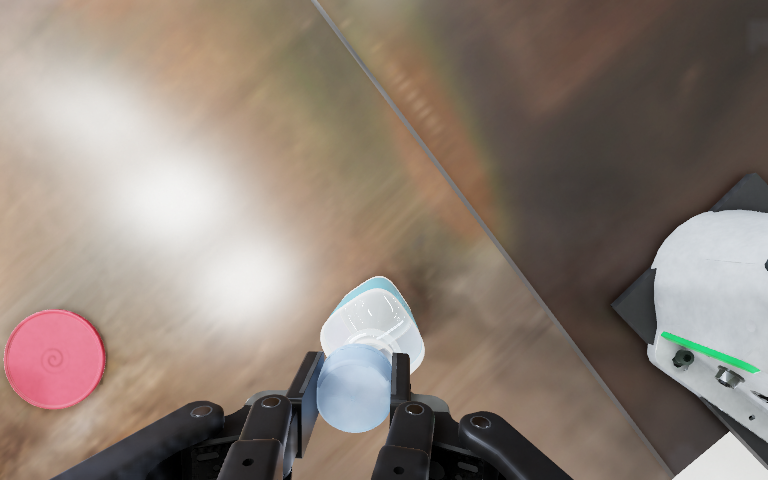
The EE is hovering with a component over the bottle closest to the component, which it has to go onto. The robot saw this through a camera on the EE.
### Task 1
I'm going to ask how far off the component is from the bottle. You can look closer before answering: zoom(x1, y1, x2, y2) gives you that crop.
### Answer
zoom(280, 300, 410, 430)
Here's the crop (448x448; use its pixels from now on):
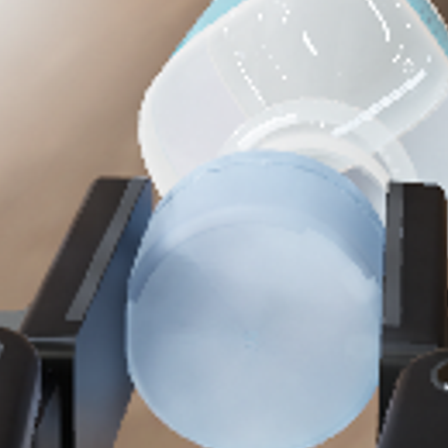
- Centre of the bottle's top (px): (308, 246)
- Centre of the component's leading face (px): (267, 267)
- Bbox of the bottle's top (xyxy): [209, 147, 407, 345]
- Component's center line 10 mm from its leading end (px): (258, 310)
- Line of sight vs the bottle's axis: 19°
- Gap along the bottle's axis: 0.0169 m
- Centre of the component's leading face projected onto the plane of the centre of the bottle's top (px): (275, 222)
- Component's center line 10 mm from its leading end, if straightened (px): (261, 297)
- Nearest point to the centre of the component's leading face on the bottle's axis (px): (302, 292)
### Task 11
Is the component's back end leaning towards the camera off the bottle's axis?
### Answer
No
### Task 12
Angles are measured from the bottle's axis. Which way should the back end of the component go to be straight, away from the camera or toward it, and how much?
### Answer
Toward the camera, 9 degrees.
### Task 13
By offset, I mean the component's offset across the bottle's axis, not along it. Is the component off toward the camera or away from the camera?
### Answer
toward the camera
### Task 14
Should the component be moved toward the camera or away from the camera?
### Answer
away from the camera
